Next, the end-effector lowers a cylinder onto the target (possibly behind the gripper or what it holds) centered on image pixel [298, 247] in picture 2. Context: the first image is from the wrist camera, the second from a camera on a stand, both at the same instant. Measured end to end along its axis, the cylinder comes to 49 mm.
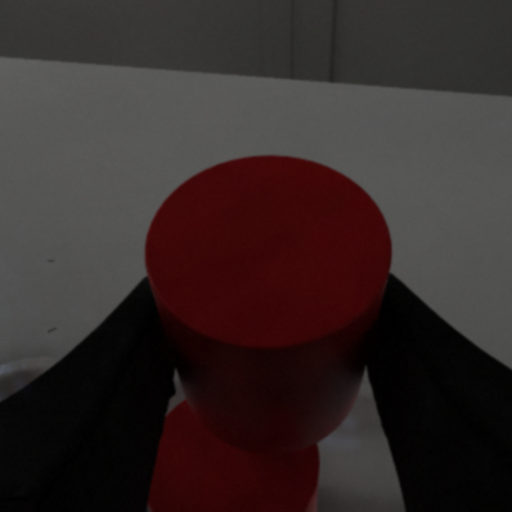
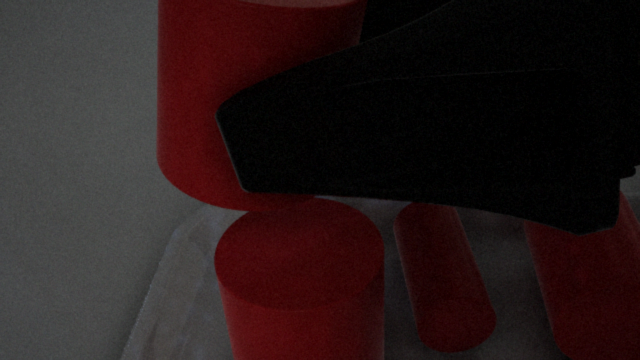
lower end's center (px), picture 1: [271, 361]
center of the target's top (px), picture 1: [231, 456]
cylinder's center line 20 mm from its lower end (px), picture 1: [270, 319]
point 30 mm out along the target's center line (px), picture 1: [224, 382]
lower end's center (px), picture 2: [246, 157]
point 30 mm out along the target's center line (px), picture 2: [289, 152]
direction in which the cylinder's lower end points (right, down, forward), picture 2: [-0.15, 0.81, 0.57]
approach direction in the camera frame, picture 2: [0.06, 0.81, 0.58]
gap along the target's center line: 22.5 mm
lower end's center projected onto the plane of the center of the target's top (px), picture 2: [256, 225]
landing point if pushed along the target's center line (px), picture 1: [272, 415]
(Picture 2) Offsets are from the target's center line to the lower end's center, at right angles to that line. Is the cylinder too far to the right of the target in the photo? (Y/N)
N
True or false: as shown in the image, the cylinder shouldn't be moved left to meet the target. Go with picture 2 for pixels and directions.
True
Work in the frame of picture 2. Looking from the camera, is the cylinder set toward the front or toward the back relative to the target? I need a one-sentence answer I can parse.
It is set toward the back.
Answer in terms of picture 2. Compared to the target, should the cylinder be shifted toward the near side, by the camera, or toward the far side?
Toward the near side, 11.7 mm.
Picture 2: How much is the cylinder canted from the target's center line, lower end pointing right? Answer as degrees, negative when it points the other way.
-12
